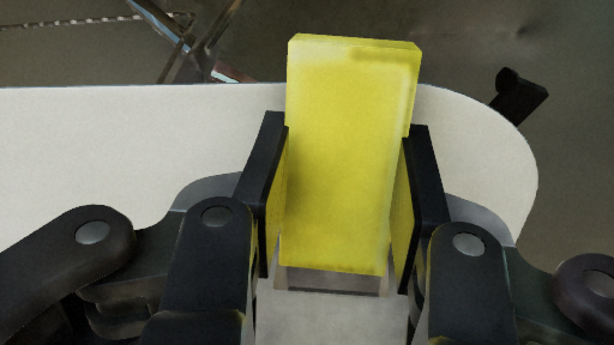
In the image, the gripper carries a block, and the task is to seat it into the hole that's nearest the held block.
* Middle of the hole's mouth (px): [332, 265]
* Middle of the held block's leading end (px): [332, 256]
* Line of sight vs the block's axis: 55°
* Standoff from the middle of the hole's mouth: 4.5 mm
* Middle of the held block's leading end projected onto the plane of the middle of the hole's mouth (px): [332, 264]
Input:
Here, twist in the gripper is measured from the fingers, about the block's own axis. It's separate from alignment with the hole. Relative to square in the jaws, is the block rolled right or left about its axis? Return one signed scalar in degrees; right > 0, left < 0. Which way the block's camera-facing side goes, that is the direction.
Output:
0
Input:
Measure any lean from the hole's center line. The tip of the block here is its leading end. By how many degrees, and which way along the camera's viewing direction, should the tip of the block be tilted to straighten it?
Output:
23° away from the camera
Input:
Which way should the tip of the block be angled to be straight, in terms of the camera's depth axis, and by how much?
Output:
Away from the camera, 23°
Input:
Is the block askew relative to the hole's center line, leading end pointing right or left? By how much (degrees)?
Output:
5° left
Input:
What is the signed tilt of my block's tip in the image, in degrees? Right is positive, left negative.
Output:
-5°
